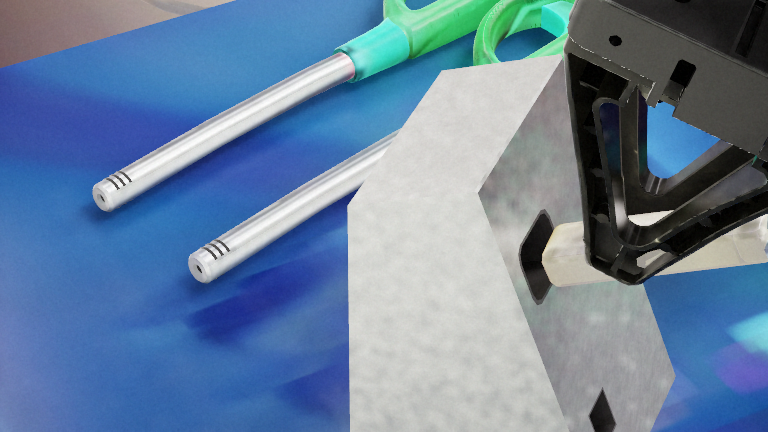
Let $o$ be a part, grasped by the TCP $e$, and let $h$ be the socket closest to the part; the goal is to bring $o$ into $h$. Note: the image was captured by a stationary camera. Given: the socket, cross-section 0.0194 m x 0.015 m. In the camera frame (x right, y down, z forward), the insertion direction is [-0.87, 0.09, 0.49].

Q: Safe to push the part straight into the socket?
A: Not yet. Roll the part 4 degrees clockwise, as seen from its rear end. Then push it straight in.

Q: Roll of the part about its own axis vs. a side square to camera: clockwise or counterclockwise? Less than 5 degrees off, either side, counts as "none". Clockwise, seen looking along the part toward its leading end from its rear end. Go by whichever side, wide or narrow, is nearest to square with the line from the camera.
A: Counterclockwise

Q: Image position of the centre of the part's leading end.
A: (552,256)

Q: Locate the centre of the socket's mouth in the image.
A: (541,256)

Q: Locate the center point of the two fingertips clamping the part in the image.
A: (621,248)

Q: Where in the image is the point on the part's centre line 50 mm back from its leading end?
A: (752,231)

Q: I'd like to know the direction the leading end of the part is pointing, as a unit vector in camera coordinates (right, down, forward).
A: [-0.86, 0.12, 0.49]

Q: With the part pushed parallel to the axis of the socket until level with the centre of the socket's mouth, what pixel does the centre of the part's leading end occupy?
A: (541,257)
